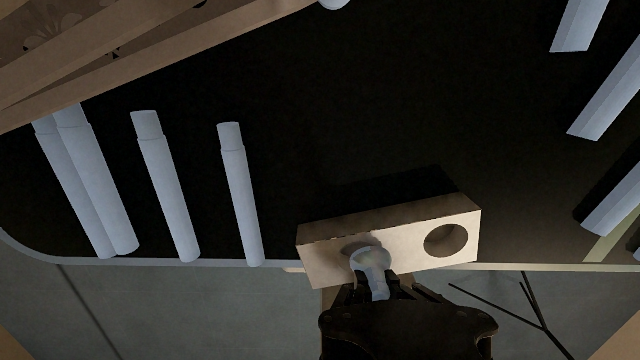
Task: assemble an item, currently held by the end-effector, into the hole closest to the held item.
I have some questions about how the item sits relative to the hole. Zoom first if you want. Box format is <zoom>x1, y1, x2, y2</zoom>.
<zoom>300, 210, 420, 330</zoom>
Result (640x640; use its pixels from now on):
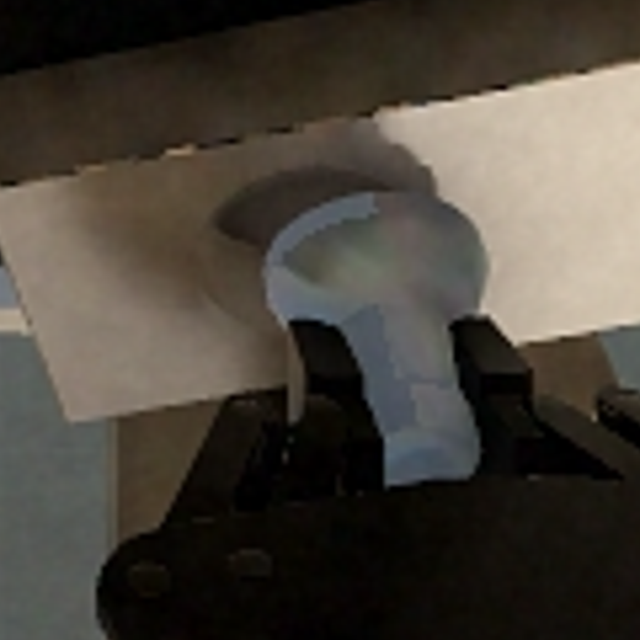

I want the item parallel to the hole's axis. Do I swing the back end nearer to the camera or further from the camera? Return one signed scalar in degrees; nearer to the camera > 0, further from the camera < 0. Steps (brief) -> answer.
If it were straight, the item would be seen about 47° from end-on
It's seen about 55° from end-on
Its back end leans 55 - 47 = 8° further from the camera, so its leading end points nearer to the camera
Answer: 8

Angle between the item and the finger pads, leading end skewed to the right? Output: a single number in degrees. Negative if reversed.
0
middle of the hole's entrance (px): (308, 254)
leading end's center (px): (373, 262)
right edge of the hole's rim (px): (420, 231)
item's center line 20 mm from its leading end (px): (400, 379)
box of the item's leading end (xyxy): [264, 191, 483, 326]
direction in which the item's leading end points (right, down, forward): [-0.02, -0.57, 0.82]
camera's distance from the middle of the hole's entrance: 21.1 cm
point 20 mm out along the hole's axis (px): (330, 354)
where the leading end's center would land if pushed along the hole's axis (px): (367, 242)
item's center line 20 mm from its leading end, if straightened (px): (402, 366)
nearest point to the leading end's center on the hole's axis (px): (312, 275)
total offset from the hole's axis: 9.9 mm
